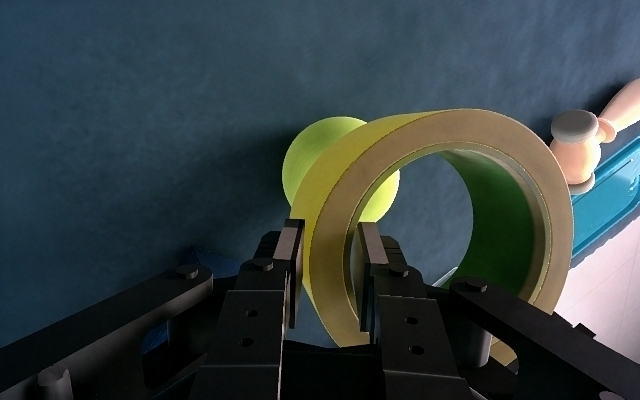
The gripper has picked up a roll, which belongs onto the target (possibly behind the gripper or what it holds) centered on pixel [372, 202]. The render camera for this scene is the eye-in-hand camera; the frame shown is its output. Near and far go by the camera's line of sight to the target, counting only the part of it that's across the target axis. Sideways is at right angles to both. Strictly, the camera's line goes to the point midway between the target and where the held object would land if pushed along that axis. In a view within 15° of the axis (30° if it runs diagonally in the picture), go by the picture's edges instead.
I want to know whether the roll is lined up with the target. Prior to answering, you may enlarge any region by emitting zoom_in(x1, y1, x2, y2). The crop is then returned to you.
zoom_in(240, 30, 610, 400)
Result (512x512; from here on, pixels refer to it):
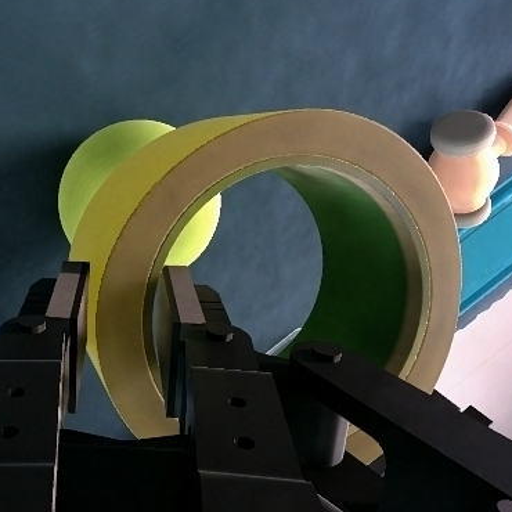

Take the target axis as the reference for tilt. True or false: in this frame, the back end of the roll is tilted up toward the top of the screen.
True

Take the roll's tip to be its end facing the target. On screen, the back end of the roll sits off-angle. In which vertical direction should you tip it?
Down

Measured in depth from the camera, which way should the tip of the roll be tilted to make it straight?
Toward the camera

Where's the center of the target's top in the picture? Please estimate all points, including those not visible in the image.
(182, 239)

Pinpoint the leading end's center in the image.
(220, 270)

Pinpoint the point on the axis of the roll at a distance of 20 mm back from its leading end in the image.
(246, 284)

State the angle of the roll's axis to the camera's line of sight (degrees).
25

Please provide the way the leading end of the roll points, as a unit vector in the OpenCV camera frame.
[-0.21, -0.15, 0.97]

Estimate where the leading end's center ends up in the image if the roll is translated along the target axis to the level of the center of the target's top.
(183, 239)
